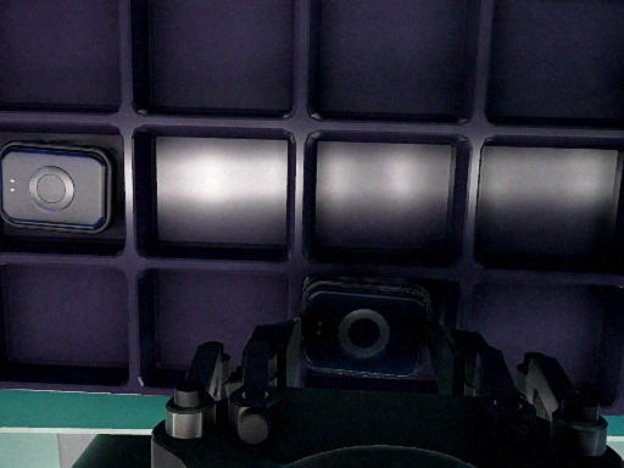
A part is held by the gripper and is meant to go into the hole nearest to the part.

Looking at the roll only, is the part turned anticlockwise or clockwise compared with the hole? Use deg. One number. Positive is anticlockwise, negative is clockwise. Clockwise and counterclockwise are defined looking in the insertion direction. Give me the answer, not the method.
-3
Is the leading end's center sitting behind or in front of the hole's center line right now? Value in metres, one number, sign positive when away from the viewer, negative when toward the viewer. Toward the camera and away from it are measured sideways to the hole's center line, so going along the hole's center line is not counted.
-0.013
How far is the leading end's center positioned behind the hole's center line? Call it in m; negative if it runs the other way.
-0.013
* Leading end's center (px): (363, 323)
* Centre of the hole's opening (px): (378, 338)
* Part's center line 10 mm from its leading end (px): (363, 332)
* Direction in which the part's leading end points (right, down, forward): [0.05, -0.22, 0.97]
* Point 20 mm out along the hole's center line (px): (382, 356)
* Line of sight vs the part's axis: 22°
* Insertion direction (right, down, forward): [0.04, -0.18, 0.98]
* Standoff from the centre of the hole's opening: 0.015 m
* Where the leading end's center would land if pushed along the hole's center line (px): (361, 311)
